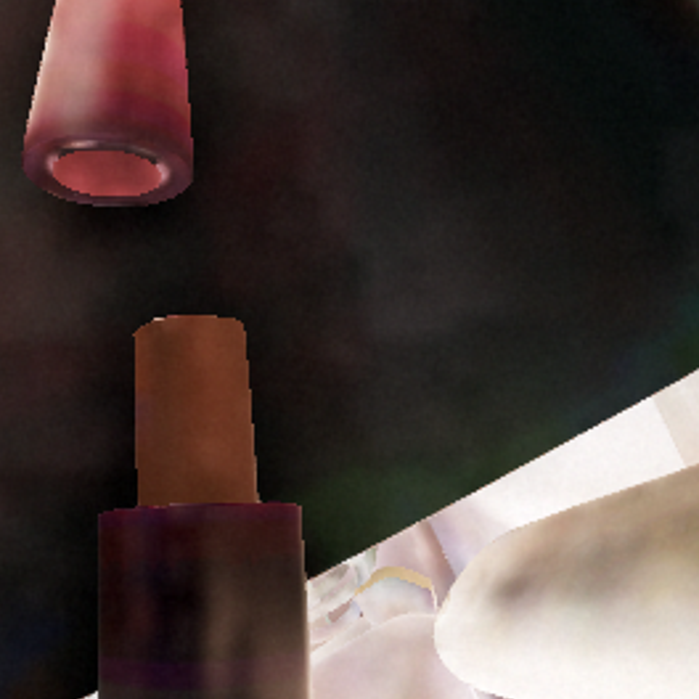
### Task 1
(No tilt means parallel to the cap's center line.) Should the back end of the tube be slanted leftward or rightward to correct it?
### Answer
It should be slanted leftward.

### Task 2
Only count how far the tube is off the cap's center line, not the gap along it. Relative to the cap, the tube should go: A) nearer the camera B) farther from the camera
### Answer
B

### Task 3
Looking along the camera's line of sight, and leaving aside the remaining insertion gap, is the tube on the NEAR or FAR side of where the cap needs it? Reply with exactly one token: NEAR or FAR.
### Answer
NEAR

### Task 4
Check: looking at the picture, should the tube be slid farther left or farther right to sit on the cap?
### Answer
Farther left

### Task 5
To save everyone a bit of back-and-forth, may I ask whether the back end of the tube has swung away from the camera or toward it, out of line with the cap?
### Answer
Away

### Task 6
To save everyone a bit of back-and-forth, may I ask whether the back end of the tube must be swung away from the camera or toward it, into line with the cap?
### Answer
Toward
